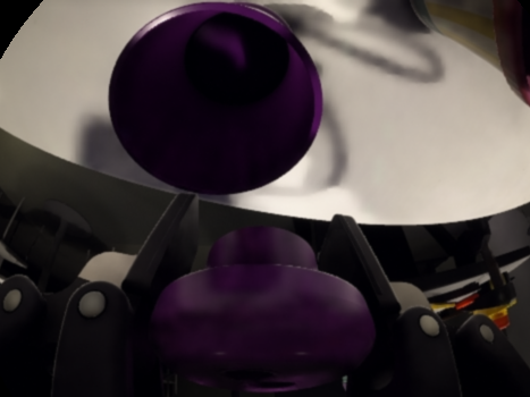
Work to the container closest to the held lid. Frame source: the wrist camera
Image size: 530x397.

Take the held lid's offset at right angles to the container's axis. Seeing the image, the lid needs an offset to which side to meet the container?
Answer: The left
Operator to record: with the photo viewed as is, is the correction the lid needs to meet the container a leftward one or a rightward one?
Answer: Leftward
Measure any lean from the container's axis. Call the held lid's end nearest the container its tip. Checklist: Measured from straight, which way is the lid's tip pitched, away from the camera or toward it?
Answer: The tip is pitched 15° away from the camera.
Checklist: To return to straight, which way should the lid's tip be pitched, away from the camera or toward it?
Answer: The tip should be pitched 15° toward the camera.
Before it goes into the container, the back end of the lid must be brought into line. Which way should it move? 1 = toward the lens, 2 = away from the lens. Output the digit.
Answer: 2
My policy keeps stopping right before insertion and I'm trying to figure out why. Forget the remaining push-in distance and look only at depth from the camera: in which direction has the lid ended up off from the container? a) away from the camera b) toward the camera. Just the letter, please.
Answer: a
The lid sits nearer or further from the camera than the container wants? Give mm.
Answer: Further, 33.9 mm.
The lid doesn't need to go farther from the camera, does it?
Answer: No, it doesn't.
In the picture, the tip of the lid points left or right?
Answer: right
